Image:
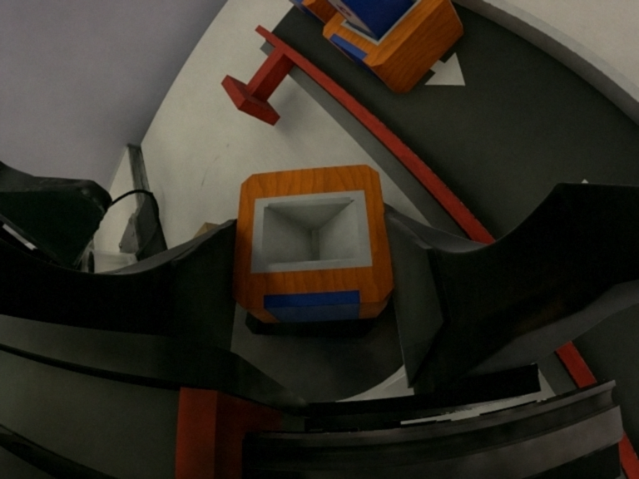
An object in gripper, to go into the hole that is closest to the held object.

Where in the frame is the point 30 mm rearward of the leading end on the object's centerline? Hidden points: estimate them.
(310, 232)
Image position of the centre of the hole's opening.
(311, 278)
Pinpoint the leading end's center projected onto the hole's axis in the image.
(307, 267)
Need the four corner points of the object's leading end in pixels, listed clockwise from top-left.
(259, 209), (373, 200), (386, 316), (254, 323)
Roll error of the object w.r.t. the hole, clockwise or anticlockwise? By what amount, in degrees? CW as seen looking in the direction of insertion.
anticlockwise, 5°
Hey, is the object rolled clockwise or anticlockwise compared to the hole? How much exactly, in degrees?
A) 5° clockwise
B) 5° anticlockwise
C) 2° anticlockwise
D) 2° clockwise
B
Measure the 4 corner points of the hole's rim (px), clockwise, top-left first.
(264, 230), (373, 227), (373, 337), (243, 333)
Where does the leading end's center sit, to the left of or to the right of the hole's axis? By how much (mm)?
right, 5.8 mm
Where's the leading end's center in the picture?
(317, 258)
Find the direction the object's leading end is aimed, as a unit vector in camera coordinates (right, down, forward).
[0.09, 0.41, 0.91]
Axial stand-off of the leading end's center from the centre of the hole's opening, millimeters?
10.6 mm
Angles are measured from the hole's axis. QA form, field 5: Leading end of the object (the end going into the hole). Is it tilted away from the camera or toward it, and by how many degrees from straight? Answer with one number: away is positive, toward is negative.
12°
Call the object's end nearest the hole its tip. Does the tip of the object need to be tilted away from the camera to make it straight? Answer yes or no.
no
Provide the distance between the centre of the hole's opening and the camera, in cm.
16.6 cm
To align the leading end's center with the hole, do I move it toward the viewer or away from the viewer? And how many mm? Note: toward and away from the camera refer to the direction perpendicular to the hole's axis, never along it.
toward, 3.0 mm
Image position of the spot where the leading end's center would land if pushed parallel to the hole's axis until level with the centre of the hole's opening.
(320, 269)
